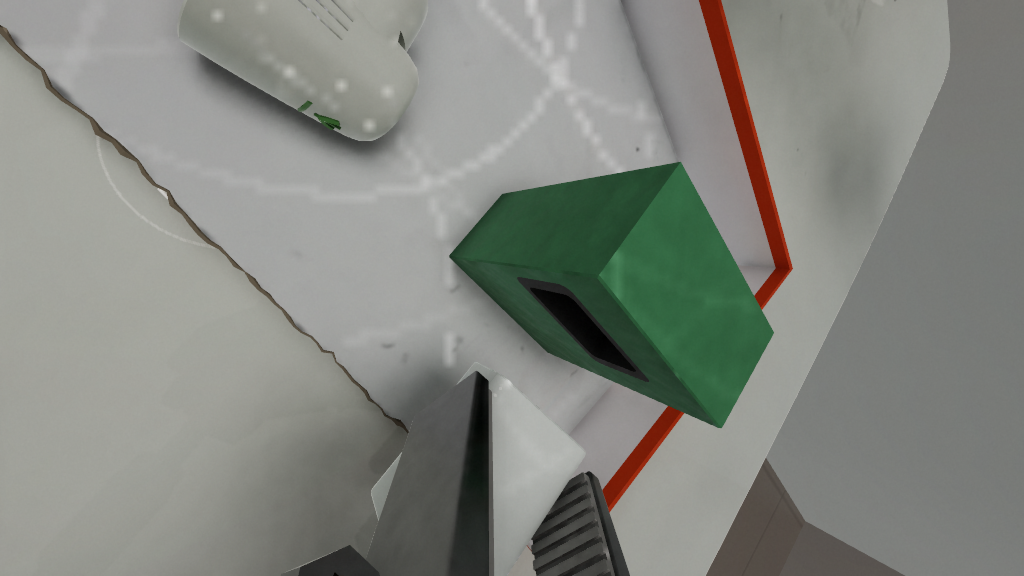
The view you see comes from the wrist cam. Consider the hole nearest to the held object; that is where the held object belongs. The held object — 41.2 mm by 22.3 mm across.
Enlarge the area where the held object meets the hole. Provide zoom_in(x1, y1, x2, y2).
zoom_in(360, 230, 680, 550)
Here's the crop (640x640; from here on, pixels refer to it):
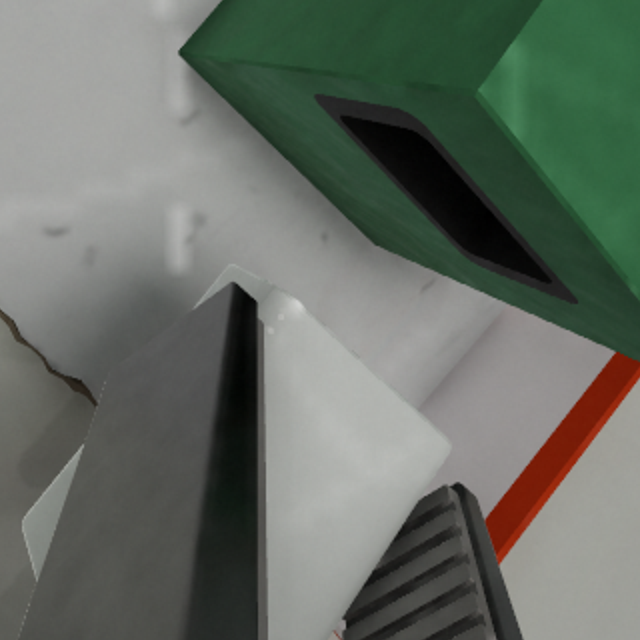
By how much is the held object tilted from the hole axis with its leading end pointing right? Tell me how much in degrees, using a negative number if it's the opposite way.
1
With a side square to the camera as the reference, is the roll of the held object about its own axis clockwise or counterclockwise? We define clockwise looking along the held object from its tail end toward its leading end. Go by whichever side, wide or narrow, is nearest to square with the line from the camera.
Clockwise
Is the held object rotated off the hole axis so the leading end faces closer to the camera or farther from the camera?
Farther
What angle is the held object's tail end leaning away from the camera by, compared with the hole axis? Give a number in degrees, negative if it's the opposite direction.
-3
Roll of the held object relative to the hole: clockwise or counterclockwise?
Counterclockwise
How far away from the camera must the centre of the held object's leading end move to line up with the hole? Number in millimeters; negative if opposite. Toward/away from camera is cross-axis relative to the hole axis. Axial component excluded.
1.6
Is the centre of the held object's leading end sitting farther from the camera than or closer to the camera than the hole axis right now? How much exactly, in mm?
Closer, 1.6 mm
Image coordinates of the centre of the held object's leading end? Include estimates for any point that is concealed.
(342, 351)
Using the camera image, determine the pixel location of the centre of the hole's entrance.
(445, 200)
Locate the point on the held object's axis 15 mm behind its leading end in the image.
(282, 432)
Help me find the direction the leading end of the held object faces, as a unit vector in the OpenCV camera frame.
[0.61, -0.74, 0.29]
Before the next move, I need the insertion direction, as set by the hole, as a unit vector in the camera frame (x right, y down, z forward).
[0.60, -0.76, 0.25]
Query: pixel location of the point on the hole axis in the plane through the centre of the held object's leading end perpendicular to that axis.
(340, 350)
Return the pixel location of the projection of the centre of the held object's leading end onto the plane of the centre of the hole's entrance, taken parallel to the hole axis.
(448, 199)
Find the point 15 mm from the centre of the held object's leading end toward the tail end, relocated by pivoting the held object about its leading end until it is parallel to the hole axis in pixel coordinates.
(284, 433)
